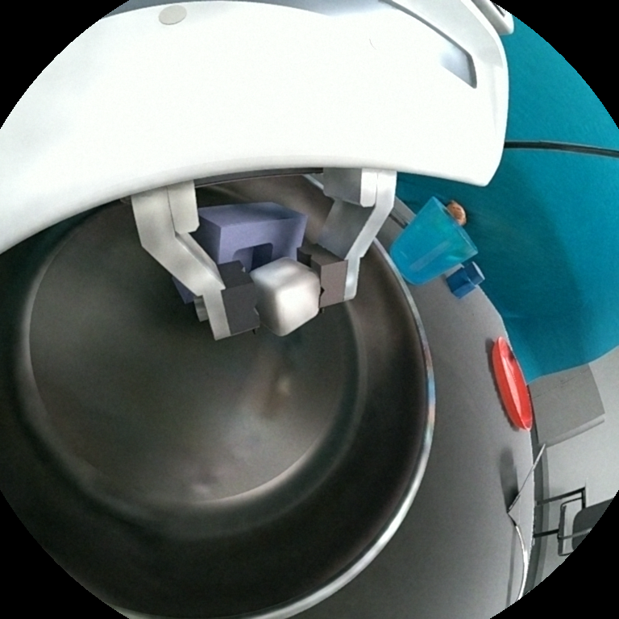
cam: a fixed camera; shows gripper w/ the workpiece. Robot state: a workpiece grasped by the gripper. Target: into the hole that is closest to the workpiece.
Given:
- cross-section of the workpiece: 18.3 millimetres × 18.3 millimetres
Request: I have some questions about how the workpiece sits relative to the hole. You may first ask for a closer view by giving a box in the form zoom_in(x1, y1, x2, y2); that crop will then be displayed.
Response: zoom_in(190, 210, 310, 330)
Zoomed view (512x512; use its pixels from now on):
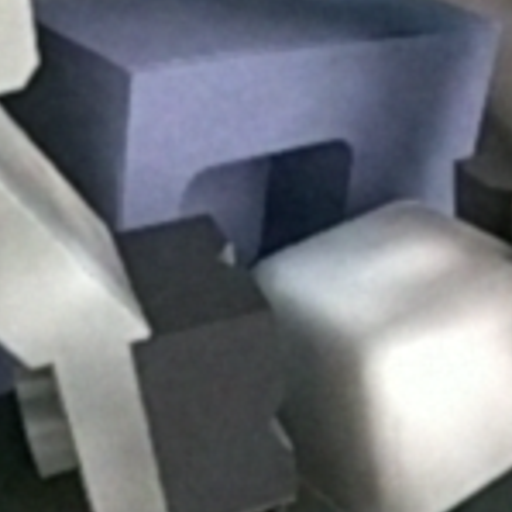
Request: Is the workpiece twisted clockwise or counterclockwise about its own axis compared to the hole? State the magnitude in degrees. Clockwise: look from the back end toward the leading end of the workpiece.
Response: 10 deg counterclockwise
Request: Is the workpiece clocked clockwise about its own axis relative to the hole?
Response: no
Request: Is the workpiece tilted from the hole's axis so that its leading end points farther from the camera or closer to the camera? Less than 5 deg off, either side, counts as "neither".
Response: farther
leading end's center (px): (324, 315)
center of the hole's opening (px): (263, 252)
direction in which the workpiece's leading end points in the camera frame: [-0.72, -0.46, 0.52]
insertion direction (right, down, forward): [-0.76, -0.50, 0.41]
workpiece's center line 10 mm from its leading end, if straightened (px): (411, 373)
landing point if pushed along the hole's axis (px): (254, 268)
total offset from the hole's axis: 1.6 mm
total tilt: 7 deg
